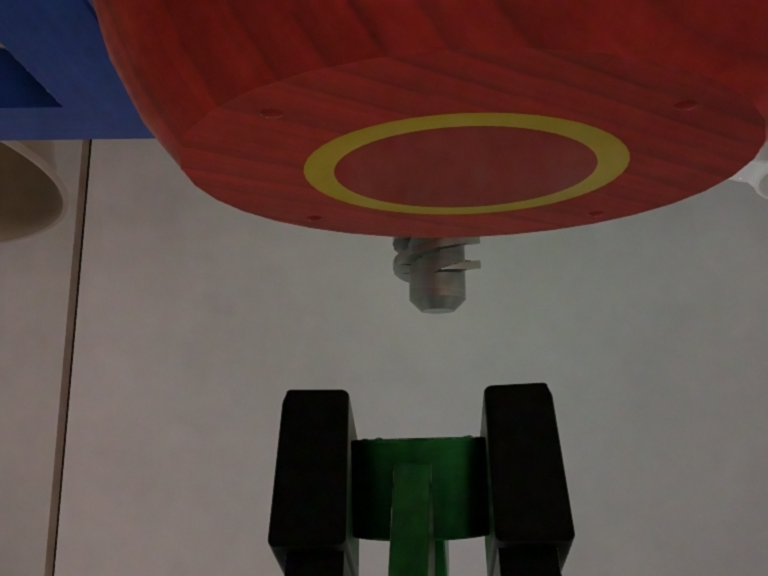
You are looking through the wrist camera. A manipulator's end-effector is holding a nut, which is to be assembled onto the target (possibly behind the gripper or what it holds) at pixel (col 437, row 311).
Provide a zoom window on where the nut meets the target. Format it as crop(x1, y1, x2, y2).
crop(160, 196, 540, 576)
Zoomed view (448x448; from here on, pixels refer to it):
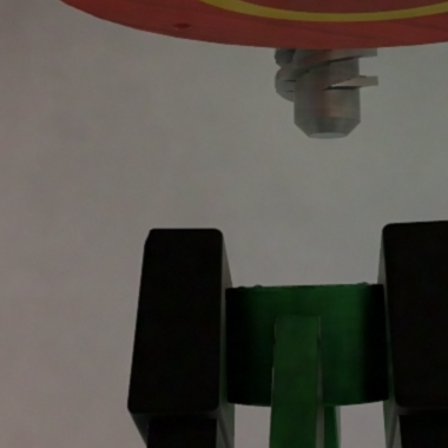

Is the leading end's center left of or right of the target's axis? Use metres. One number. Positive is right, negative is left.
-0.0021

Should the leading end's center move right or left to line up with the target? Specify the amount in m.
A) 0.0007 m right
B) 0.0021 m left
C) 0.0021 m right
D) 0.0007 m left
C

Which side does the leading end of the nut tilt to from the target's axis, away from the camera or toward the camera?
toward

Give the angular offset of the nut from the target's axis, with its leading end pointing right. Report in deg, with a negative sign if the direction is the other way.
-2

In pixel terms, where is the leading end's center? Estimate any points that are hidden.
(305, 283)

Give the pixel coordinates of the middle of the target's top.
(327, 136)

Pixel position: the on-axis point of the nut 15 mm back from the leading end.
(310, 437)

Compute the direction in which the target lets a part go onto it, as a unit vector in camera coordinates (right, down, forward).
[0.02, -0.98, 0.21]

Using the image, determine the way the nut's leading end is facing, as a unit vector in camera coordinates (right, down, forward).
[-0.03, -0.99, 0.16]

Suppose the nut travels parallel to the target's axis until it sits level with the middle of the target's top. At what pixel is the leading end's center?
(307, 134)

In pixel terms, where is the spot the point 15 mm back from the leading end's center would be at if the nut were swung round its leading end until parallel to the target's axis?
(304, 439)
